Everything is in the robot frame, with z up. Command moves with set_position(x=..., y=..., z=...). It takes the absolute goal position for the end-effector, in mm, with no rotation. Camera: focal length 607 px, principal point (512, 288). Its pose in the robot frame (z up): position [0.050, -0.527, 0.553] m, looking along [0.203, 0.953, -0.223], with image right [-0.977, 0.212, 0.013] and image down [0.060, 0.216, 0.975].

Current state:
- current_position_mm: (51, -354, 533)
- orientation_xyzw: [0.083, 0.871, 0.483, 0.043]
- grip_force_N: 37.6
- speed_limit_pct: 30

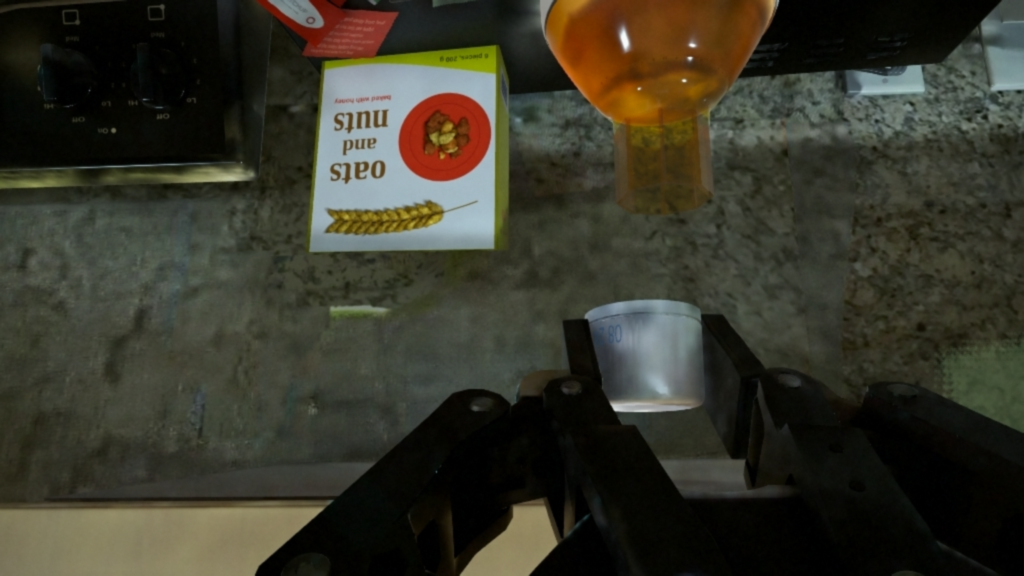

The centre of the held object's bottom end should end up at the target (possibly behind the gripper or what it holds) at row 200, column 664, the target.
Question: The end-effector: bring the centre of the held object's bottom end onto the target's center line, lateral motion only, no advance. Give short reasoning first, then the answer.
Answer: Now at (51, -354, 533)
Move by (-8, -6, 0)
x: 51 - 8 = 43
y: -354 - 6 = -360
z: 533 + 0 = 533
=> set_position(x=43, y=-360, z=533)
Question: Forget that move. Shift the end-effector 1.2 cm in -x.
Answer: set_position(x=39, y=-354, z=533)
